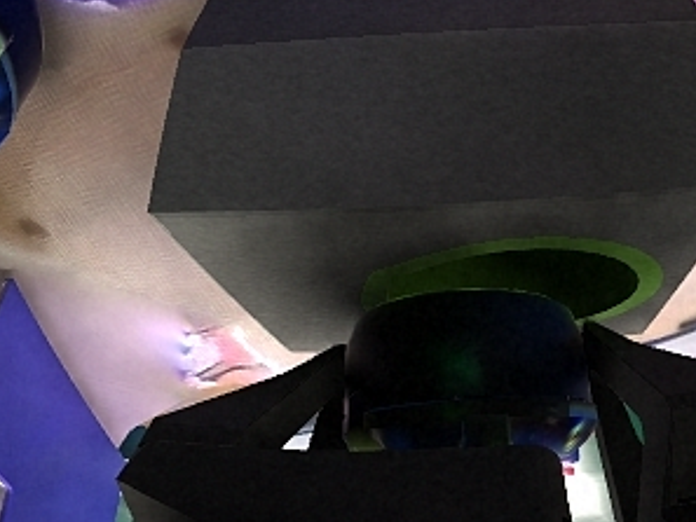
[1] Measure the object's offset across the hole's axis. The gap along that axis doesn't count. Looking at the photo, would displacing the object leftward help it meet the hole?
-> No
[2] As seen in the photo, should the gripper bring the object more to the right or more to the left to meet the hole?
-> It should bring it more to the right.
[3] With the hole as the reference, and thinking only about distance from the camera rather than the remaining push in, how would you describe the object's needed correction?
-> Closer to the camera
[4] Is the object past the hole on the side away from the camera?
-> Yes
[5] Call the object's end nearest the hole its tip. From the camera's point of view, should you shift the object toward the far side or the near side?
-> The near side
